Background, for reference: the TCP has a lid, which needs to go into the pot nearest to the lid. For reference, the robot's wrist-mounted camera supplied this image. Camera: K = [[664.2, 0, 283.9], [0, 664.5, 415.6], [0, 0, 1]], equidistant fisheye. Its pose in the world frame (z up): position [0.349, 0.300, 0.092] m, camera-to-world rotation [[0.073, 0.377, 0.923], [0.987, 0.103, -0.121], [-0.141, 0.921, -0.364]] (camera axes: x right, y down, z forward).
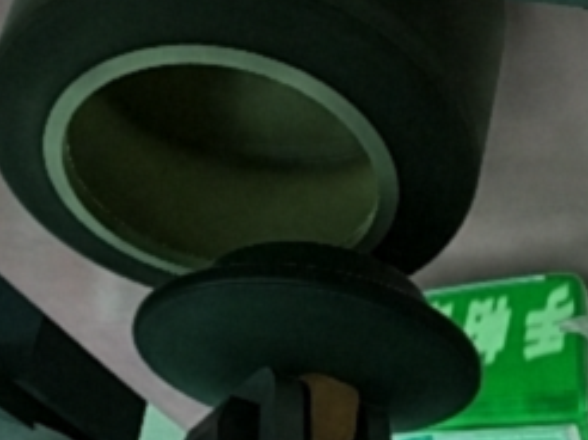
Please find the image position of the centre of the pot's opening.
[215, 188]

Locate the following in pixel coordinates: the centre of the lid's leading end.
[314, 308]

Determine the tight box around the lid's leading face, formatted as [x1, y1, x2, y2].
[200, 239, 431, 360]

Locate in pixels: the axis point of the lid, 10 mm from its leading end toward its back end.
[306, 358]

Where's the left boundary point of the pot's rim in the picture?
[62, 166]

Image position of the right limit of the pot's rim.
[374, 219]

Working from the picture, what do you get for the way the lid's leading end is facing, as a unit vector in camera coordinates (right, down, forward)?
[0.16, -0.93, 0.34]

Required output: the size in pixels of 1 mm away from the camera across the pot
3.8

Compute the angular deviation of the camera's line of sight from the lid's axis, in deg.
61°

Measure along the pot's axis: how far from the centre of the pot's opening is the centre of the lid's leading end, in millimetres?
10.1 mm

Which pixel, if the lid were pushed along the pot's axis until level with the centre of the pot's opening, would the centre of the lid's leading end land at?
[320, 263]

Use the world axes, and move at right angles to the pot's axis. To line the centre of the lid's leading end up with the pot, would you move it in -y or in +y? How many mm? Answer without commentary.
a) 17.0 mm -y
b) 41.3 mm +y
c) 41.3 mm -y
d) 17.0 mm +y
a

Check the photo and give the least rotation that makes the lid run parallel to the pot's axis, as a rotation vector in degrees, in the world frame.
[-1, -1, 0]

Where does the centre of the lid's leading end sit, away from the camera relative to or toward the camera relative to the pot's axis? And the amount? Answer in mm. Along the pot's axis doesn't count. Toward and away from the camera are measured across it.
away, 15.9 mm

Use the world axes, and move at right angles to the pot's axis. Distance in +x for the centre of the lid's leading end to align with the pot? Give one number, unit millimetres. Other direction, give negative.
-19.8

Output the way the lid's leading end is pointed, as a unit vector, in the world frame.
[-0.02, 0.02, -1.00]

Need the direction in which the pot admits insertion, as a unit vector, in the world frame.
[0.00, 0.00, -1.00]

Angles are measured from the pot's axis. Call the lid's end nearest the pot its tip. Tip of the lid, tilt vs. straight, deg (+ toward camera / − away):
2°

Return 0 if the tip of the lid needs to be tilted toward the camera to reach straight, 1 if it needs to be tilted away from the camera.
1
